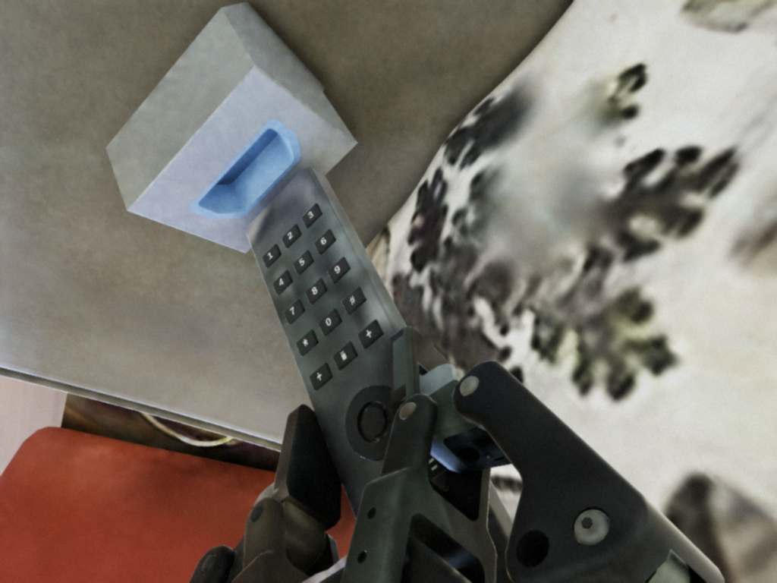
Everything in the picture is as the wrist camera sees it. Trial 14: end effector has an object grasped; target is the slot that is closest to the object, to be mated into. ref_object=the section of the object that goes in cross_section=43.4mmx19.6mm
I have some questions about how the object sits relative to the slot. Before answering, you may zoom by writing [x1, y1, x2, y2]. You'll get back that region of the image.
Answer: [90, 90, 550, 550]
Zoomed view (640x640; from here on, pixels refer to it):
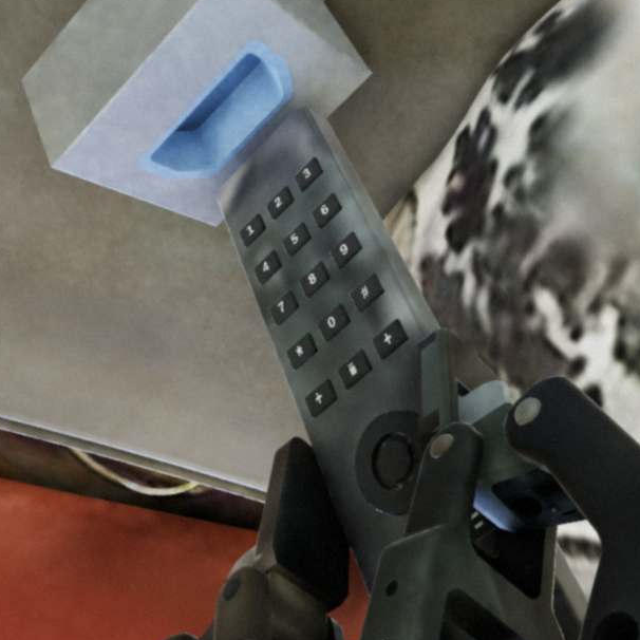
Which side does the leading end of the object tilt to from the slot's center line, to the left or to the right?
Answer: Right
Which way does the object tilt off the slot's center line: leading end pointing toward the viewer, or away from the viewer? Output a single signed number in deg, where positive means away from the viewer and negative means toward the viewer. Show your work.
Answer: Leading end at (279, 161)
50 mm back along its center line: (333, 274)
If it were straight, that would be at (342, 279)
The difference has a component of 7.5 px toward the viewer
At about 1.77 px/mm, that's 7.5 / 1.77 = 4.2 mm
Its tail end leans asin(4.2 / 50) = 5° that way, so its leading end points away from the viewer
So: 5
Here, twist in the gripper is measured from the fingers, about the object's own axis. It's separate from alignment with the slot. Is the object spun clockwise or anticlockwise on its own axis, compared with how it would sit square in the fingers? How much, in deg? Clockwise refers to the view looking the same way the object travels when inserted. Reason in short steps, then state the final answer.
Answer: Across its leading end, its midline runs from (237, 204) to (323, 116)
Square in the fingers, that would run from (236, 204) to (324, 117)
So it's rolled about 1° anticlockwise
So: Anticlockwise, 1°
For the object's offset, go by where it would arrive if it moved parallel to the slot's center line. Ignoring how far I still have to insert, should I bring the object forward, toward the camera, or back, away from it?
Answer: I should bring it forward.
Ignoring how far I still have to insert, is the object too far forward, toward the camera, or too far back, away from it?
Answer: It's too far back.
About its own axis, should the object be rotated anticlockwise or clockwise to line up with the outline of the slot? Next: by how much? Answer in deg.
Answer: Clockwise, 1°
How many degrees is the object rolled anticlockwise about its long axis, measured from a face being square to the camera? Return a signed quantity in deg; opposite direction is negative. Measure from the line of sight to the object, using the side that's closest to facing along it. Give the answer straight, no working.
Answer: 28
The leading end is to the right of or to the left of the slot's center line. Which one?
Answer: Right
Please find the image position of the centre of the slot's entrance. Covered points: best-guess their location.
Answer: (223, 120)
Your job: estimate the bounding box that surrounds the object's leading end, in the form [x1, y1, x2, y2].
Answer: [217, 104, 329, 205]
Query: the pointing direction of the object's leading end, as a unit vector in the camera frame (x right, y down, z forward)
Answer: [-0.41, -0.73, 0.54]
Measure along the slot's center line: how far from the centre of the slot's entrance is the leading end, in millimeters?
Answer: 6.0 mm
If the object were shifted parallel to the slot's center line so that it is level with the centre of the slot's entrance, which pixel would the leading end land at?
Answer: (272, 149)
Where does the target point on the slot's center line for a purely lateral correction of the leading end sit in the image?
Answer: (230, 134)
